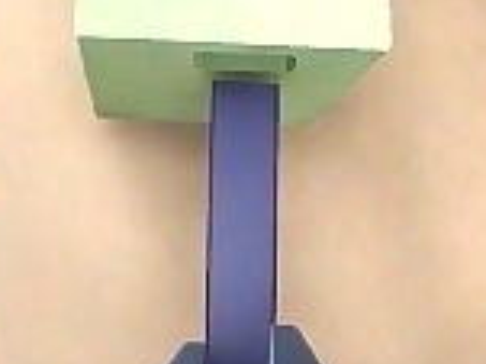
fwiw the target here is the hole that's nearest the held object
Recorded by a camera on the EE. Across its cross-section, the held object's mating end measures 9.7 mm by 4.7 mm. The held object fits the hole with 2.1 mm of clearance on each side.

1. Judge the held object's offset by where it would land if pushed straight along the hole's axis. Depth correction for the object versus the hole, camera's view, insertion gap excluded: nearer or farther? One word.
nearer

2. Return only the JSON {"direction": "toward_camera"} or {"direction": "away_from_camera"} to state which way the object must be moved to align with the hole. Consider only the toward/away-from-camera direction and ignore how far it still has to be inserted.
{"direction": "toward_camera"}
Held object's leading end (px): (246, 81)
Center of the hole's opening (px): (244, 62)
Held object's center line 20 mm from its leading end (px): (242, 229)
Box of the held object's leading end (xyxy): [212, 75, 279, 86]
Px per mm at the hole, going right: 7.7
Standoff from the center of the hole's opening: 1.2 mm
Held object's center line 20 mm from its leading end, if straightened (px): (244, 229)
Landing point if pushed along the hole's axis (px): (246, 72)
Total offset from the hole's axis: 5.4 mm
